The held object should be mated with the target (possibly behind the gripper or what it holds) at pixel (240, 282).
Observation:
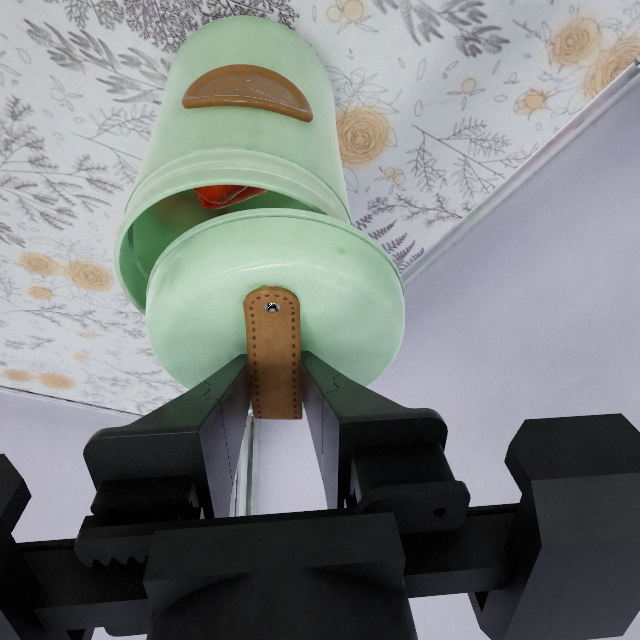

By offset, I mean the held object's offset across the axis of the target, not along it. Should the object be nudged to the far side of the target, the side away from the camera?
No
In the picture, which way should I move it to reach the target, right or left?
left
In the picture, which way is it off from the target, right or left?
right
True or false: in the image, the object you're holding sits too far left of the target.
False
